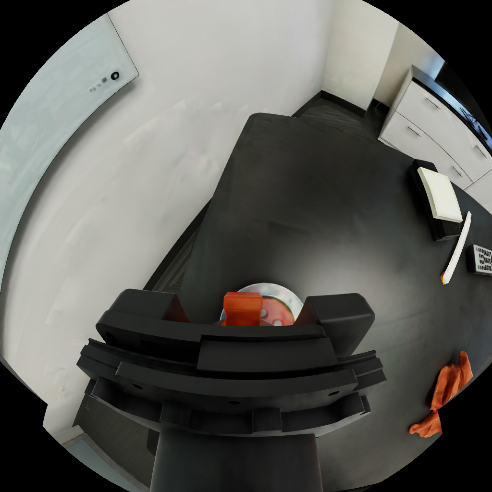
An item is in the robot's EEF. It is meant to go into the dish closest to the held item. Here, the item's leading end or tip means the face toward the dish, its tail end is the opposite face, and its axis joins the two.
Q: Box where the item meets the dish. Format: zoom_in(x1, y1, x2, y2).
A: zoom_in(120, 190, 330, 400)
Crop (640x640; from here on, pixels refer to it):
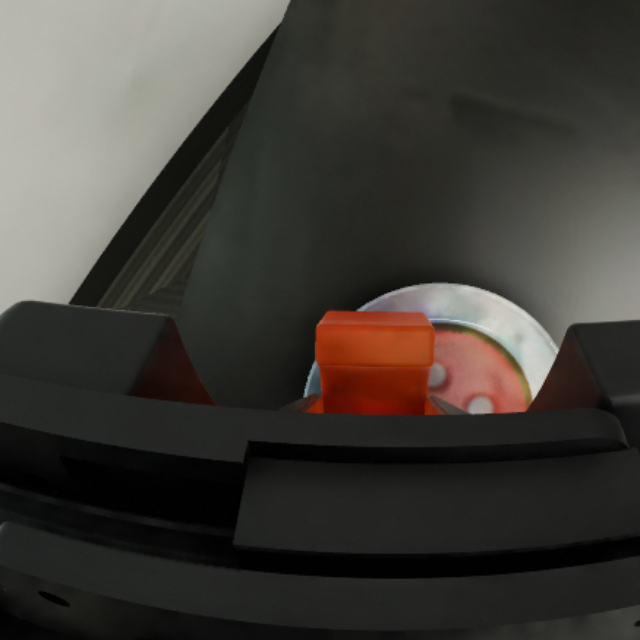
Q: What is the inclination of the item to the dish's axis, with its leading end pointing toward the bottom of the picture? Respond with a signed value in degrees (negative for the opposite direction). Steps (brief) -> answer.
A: Leading end at (374, 407)
10 mm back along its center line: (374, 417)
If it were straight, that would be at (370, 412)
The difference has a component of 5.0 px toward the bottom of the picture
At about 3.33 px/mm, that's 5.0 / 3.33 = 1.5 mm
Its tail end leans asin(1.5 / 10) = 9° that way, so its leading end points toward the top of the picture
=> -9
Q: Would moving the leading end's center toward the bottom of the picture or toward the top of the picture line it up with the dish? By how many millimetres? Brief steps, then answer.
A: Leading end at (374, 407), dish at (438, 419)
Gap along the axis ≈ 7.2 mm
Pushed straight in, it lands at (377, 404)
Its miss has a component of 14.7 px toward the top of the picture
Scale that way ≈ 3.04 px/mm
Offset = 14.7 / 3.04 = 4.8 mm
=> down, 4.8 mm
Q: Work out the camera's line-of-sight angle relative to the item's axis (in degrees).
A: 17°
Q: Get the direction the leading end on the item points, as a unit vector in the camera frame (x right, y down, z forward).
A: [-0.01, 0.12, 0.99]
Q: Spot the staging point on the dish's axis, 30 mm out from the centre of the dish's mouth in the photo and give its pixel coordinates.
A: (436, 438)
